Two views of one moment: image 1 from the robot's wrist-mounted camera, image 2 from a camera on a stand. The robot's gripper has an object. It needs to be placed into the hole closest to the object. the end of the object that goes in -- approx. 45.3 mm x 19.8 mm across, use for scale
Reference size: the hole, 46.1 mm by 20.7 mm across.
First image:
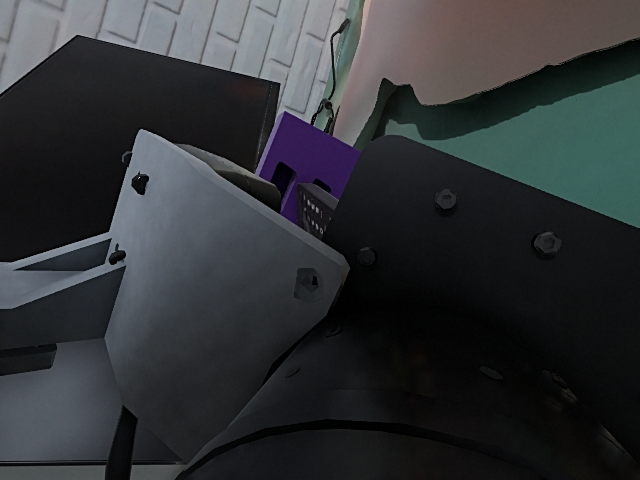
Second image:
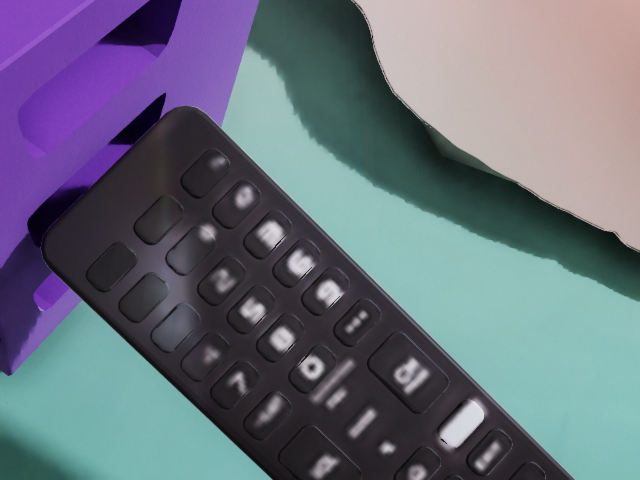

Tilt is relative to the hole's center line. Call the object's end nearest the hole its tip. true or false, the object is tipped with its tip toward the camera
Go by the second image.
true

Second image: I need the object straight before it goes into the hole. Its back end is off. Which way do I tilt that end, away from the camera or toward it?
Toward the camera.

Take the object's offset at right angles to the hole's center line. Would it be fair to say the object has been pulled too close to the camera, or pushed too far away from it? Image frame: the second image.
pulled

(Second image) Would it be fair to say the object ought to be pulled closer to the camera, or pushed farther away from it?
pushed

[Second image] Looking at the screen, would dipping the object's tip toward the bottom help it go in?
Yes

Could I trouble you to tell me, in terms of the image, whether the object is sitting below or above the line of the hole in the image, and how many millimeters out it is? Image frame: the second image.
Above, 1.8 mm

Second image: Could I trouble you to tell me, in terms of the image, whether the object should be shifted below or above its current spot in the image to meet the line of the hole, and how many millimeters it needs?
Below, 1.8 mm
